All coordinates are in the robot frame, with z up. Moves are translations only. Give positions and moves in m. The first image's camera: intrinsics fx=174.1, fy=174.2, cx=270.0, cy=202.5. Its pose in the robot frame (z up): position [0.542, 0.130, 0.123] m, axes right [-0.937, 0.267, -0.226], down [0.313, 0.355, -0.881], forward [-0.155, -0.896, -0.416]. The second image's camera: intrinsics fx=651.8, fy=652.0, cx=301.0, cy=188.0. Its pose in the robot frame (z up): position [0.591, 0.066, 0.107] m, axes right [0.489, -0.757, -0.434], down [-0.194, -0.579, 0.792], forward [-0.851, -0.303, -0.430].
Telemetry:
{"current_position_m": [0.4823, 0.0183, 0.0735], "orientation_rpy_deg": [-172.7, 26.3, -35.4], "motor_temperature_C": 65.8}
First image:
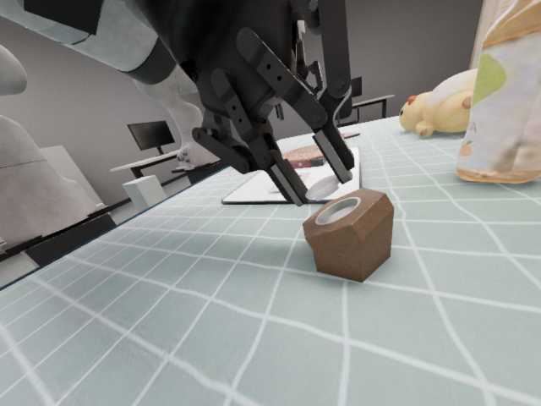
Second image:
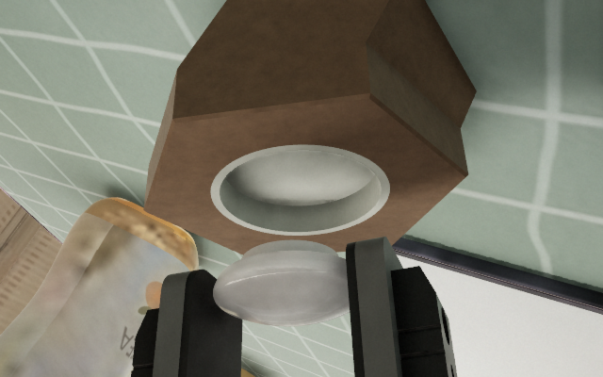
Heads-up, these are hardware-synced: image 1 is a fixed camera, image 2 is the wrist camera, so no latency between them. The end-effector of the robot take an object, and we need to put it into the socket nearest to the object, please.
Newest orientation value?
[-172.7, 26.3, -35.4]

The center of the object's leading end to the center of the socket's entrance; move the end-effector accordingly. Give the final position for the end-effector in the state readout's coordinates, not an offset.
[0.4776, 0.0213, 0.0584]

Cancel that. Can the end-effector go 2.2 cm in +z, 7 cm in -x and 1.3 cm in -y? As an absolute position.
[0.4123, 0.0053, 0.0955]
